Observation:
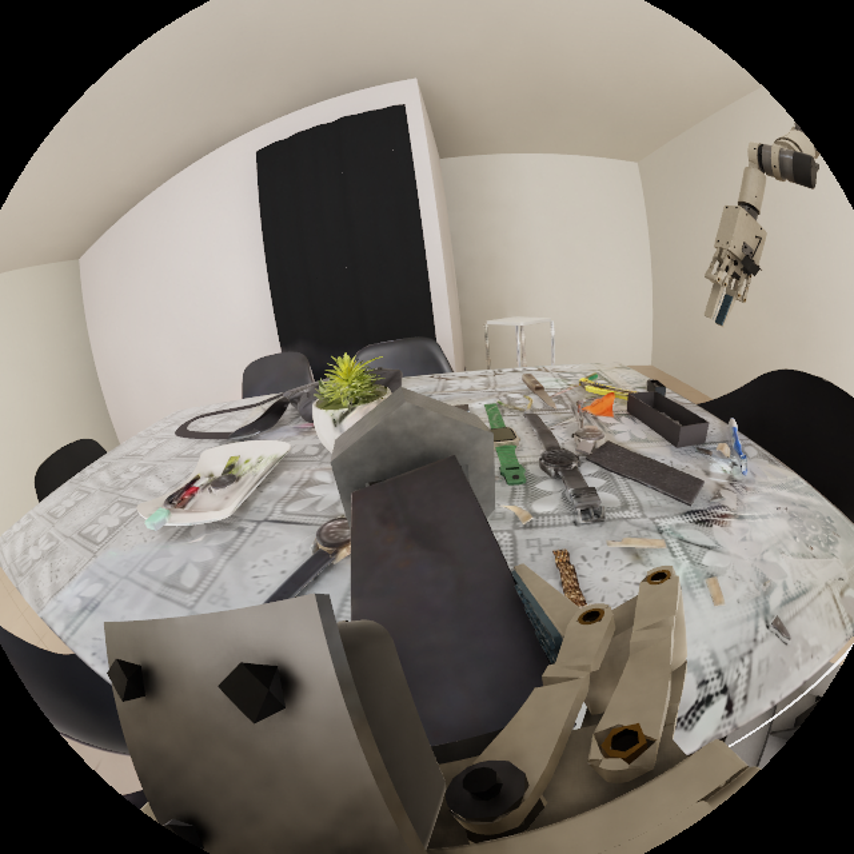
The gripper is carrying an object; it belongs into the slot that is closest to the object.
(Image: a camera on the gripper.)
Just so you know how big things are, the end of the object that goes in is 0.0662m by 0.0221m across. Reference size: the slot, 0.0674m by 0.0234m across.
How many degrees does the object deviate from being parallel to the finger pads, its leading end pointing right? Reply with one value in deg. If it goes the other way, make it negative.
0

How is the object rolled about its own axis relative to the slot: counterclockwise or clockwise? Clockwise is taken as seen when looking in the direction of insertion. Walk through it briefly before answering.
Across its leading end, its midline runs from (358, 504) to (459, 468)
Matched to the slot, that would run from (355, 495) to (461, 477)
So it's rolled about 13° counterclockwise
Answer: Counterclockwise

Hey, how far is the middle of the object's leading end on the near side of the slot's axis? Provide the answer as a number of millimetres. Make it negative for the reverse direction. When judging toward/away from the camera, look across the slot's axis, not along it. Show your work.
Leading end at (408, 487), slot at (419, 489)
Gap along the axis ≈ 12.5 mm
Pushed straight in, it lands at (406, 476)
Its miss has a component of 15.0 px to the near side
Scale that way ≈ 1.31 px/mm
Offset = 15.0 / 1.31 = 11.5 mm
Answer: 11.5

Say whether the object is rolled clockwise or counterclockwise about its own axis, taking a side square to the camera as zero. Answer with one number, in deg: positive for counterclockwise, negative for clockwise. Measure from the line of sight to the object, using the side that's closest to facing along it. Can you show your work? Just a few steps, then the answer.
Across its leading end, its midline runs from (358, 504) to (459, 468)
Square to the camera, that would run from (355, 496) to (461, 476)
So it's rolled about 12° counterclockwise
Answer: 12

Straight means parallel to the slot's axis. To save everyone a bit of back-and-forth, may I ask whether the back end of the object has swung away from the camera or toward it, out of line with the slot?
Away

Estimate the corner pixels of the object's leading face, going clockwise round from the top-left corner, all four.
(351, 491), (454, 453), (464, 481), (366, 516)

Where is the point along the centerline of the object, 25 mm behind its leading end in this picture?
(413, 514)

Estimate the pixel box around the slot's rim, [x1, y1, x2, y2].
[364, 464, 470, 512]

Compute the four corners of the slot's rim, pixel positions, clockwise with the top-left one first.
(364, 483), (468, 464), (470, 493), (372, 512)

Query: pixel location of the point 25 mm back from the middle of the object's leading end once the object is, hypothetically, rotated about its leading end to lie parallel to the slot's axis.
(413, 511)

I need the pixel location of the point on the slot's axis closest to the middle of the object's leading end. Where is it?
(422, 499)
